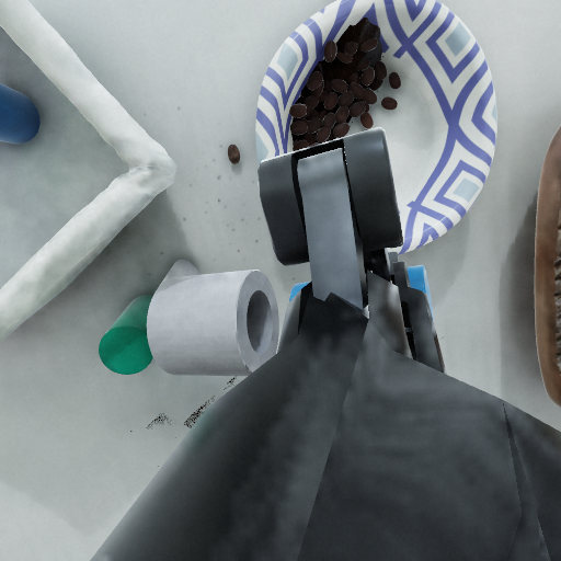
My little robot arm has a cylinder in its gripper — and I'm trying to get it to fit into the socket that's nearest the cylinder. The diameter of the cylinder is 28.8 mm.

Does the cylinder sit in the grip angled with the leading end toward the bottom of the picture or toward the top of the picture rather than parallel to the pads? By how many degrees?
1° down
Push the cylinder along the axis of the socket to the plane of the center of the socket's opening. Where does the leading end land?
[263, 313]
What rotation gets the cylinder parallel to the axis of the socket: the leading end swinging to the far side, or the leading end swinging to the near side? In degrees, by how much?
5° to the near side
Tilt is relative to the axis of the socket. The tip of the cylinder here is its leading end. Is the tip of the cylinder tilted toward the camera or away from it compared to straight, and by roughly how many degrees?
Away from the camera, 5°
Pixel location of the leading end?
[301, 311]
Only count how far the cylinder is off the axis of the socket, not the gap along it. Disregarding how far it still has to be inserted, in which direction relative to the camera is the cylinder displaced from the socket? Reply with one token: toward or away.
away
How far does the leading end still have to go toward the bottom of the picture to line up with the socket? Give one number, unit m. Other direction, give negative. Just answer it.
+0.004
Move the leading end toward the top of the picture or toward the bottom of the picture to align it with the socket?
Down
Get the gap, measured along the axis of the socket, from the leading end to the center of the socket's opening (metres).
0.021
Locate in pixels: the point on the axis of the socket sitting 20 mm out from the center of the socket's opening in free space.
[297, 320]
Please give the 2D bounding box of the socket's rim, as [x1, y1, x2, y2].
[246, 290, 272, 354]
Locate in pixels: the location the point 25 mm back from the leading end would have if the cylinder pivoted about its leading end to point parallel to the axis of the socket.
[350, 309]
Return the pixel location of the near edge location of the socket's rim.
[246, 322]
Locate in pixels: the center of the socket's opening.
[260, 321]
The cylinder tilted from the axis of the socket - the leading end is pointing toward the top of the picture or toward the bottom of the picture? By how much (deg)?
3° down
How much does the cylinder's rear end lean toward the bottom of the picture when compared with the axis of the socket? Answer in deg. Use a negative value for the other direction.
-3
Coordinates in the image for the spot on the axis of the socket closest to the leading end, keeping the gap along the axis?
[299, 320]
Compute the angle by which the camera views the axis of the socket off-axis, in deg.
66
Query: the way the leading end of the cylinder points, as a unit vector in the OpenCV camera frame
[-0.90, 0.14, 0.42]
